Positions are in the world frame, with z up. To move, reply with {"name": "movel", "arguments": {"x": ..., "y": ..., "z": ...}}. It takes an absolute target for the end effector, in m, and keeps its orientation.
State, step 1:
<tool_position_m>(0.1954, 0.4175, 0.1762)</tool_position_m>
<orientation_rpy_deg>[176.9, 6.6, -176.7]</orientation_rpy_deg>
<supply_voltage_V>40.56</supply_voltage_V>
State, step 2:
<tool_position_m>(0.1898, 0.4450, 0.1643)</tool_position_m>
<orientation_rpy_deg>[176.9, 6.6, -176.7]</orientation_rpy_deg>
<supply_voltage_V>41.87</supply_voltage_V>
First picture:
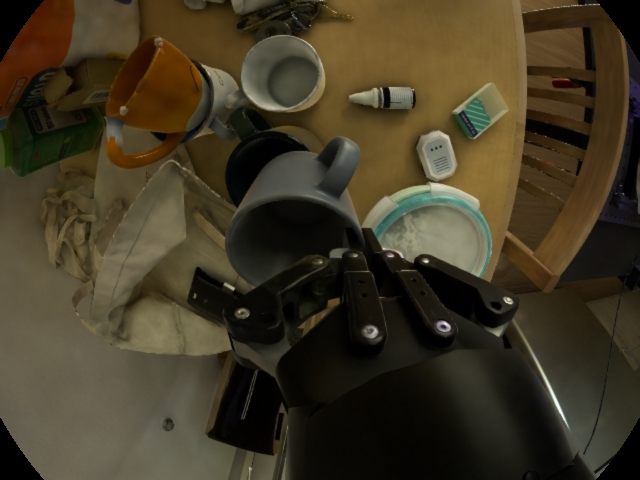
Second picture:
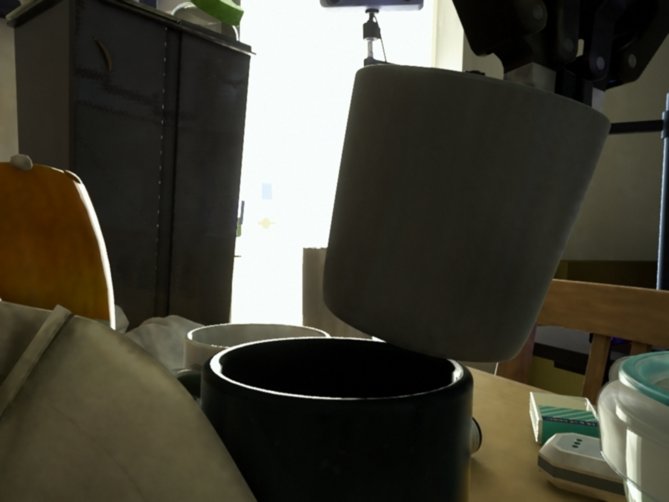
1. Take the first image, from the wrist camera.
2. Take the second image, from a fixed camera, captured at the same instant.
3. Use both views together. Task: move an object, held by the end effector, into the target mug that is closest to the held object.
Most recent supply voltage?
41.87 V

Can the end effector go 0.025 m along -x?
{"name": "movel", "arguments": {"x": 0.1648, "y": 0.4450, "z": 0.1643}}

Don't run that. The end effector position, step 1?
(0.1954, 0.4175, 0.1762)
